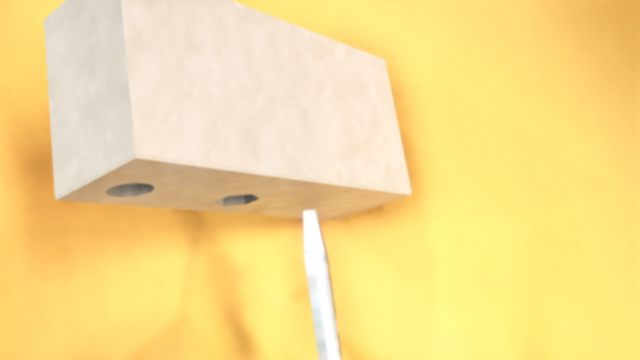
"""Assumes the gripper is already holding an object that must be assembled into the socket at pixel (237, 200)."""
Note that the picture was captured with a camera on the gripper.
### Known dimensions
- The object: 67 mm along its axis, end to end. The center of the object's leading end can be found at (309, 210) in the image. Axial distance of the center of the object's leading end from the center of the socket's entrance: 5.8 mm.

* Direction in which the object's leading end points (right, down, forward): [-0.14, -0.99, 0.05]
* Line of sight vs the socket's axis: 76°
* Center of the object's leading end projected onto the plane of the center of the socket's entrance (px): (304, 178)
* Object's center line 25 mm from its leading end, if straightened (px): (332, 355)

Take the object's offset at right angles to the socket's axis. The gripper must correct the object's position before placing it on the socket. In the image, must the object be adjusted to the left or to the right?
To the left

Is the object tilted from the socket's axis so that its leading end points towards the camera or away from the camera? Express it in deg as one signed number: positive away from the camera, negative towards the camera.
-12

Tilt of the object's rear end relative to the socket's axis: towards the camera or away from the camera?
Away

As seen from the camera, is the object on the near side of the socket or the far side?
near

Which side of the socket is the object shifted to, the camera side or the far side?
The camera side, 9 mm.
